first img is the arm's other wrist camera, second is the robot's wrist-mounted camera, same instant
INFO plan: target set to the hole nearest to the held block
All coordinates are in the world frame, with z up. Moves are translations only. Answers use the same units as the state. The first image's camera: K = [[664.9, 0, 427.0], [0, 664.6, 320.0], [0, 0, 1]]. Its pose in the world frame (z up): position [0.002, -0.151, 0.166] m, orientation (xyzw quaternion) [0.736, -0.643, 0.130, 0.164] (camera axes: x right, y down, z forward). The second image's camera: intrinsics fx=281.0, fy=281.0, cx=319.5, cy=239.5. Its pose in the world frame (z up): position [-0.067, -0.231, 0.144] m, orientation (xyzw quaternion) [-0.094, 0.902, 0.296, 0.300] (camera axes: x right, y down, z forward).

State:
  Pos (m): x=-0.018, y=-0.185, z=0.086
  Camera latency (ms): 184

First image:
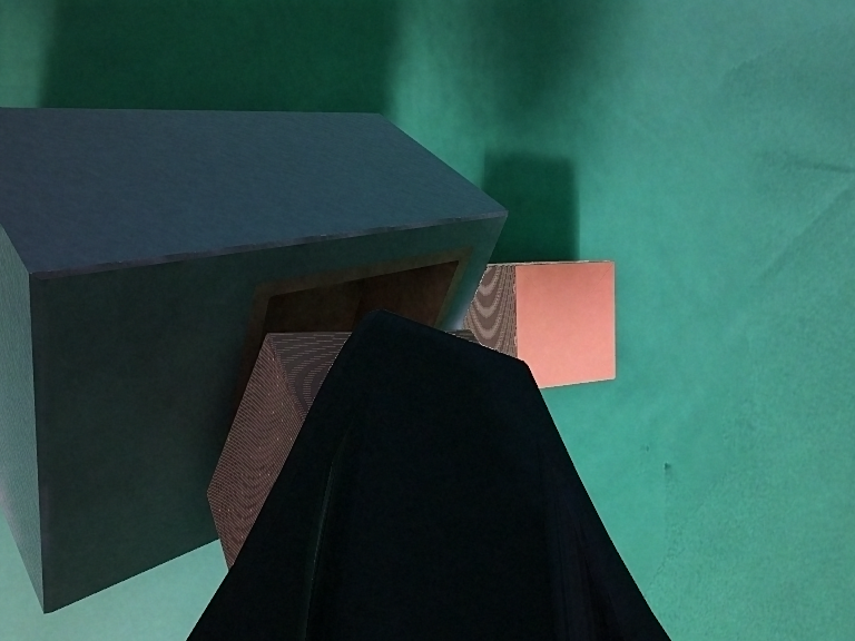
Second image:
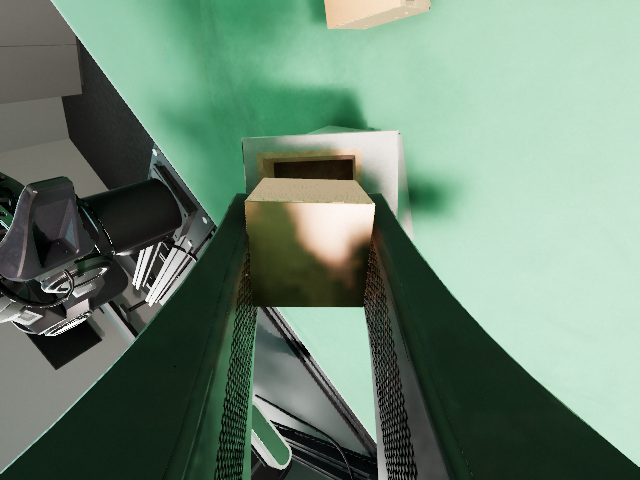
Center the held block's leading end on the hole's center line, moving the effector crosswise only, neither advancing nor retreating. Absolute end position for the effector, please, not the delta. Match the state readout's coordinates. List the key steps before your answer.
Now at x=-0.018, y=-0.185, z=0.086
Move by x=0.002, y=-0.006, z=-0.002
x: -0.018 + 0.002 = -0.016
y: -0.185 - 0.006 = -0.191
z: 0.086 - 0.002 = 0.084
Answer: x=-0.016, y=-0.191, z=0.084
